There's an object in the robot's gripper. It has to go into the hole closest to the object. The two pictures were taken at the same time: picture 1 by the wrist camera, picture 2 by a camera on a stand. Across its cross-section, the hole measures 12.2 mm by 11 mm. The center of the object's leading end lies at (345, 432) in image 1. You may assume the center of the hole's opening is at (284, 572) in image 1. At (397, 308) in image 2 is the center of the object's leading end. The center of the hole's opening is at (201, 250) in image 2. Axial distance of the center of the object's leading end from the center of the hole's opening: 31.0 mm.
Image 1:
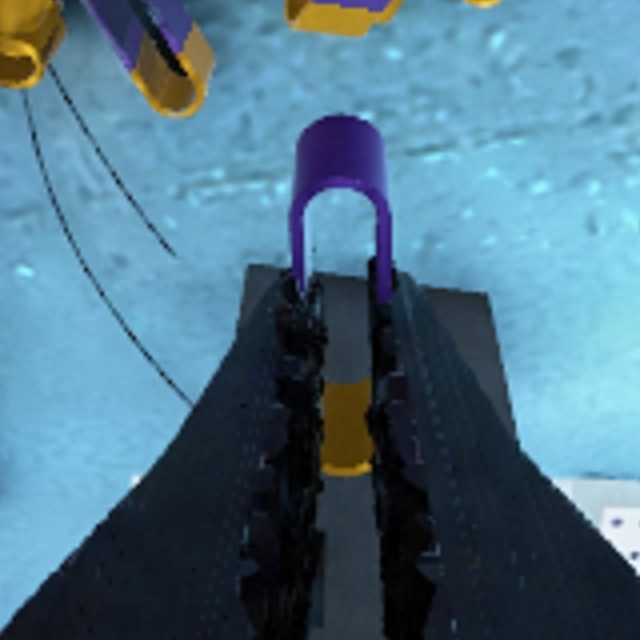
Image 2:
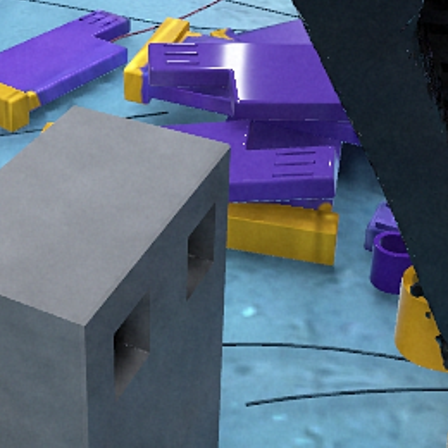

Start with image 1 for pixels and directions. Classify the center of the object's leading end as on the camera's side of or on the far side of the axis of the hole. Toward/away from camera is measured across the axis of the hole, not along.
camera's side
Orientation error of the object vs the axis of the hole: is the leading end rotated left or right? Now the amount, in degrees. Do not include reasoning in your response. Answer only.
right, 10°
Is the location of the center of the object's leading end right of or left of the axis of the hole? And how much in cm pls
right, 0.3 cm
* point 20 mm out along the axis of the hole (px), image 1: (307, 470)
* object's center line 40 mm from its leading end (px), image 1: (339, 144)
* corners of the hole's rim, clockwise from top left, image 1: (248, 522), (326, 530), (324, 628), (237, 620)
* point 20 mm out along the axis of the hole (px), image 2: (325, 289)
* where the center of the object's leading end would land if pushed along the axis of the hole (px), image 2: (194, 245)
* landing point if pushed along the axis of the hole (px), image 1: (305, 599)
